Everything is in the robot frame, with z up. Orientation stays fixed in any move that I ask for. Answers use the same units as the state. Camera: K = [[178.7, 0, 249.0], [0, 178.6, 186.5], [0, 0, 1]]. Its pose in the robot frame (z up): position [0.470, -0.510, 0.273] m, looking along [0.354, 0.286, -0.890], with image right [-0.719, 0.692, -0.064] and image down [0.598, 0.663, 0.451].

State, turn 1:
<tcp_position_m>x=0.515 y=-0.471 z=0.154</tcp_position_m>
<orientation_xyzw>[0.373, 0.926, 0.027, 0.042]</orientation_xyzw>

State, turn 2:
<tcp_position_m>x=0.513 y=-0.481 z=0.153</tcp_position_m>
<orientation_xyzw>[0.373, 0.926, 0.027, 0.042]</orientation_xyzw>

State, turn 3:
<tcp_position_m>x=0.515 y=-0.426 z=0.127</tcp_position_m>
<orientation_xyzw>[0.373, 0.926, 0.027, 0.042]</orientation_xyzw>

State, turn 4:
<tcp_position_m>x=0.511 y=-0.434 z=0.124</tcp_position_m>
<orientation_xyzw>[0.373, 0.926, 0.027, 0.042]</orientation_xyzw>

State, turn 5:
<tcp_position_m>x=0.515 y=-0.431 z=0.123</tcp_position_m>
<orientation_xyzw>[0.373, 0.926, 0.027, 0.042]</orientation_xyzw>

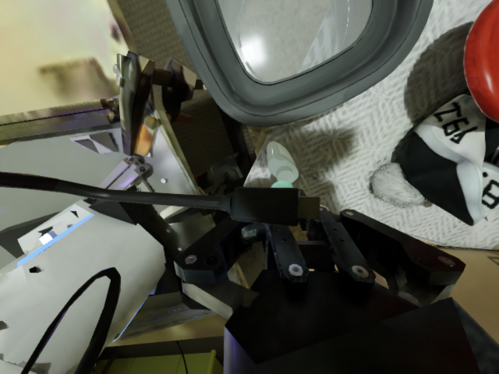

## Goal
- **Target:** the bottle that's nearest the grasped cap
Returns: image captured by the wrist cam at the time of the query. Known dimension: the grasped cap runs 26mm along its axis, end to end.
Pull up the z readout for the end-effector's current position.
0.123 m

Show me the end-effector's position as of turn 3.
x=0.515 y=-0.426 z=0.127

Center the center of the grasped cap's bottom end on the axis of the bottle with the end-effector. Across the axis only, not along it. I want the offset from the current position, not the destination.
x=-0.008 y=-0.002 z=0.000
